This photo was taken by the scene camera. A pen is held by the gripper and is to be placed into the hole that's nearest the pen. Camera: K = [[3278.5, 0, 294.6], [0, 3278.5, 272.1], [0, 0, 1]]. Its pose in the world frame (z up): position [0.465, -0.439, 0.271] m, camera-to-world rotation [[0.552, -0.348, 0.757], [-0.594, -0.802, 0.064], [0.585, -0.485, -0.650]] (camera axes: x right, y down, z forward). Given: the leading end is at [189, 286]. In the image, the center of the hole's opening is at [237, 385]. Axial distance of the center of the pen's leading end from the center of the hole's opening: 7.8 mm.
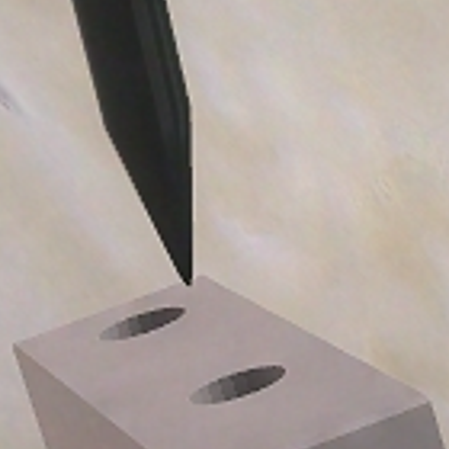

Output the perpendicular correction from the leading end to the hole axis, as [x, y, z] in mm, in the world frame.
[-6.2, -3.0, 6.5]
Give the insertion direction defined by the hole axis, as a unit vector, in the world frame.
[0.00, -0.91, -0.42]
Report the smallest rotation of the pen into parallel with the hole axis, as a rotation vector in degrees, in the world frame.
[-4, -1, 1]
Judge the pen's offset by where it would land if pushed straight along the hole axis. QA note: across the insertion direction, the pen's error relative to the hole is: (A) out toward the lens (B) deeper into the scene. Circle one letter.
B
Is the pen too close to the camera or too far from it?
Too far
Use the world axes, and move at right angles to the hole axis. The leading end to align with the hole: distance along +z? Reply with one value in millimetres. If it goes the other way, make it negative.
6
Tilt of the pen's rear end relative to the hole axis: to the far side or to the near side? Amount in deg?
near side, 2°
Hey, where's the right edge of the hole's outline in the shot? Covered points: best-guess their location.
[286, 369]
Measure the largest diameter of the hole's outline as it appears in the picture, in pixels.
102 px
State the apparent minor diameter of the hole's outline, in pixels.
25 px
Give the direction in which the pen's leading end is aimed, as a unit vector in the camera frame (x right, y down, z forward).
[0.22, 0.94, 0.24]
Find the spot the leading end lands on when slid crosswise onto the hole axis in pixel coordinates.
[210, 303]
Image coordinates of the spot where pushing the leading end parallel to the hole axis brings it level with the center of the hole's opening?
[215, 366]
